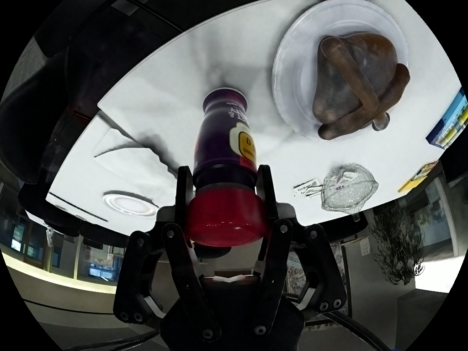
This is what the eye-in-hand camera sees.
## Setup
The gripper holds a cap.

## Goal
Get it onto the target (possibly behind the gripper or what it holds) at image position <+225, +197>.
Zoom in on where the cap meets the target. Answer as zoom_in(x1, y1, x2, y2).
zoom_in(150, 170, 260, 280)
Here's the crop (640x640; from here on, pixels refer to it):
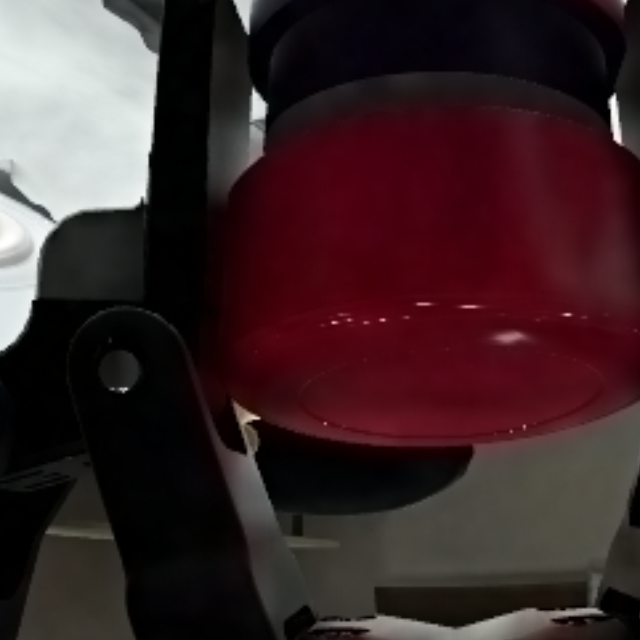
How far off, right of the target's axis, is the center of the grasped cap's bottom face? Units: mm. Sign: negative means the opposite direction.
0.3
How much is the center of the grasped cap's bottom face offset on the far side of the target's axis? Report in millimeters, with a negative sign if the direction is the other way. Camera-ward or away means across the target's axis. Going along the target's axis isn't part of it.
0.5
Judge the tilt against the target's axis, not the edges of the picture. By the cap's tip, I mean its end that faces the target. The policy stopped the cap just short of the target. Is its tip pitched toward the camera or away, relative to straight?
Its tip is pitched away from the camera.
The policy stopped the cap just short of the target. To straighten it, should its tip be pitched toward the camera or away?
Its tip should be pitched toward the camera.
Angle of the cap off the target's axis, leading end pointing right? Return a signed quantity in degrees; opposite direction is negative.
-2
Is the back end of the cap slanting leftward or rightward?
It slants rightward.
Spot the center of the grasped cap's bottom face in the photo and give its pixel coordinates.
(441, 225)
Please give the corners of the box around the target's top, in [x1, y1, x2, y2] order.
[263, 73, 611, 222]
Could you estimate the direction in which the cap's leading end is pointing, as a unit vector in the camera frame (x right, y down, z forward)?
[-0.07, -0.78, 0.62]
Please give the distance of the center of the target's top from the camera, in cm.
11.8 cm
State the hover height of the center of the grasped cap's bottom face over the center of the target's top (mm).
8.2 mm
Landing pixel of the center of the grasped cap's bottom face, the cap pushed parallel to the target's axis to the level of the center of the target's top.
(440, 161)
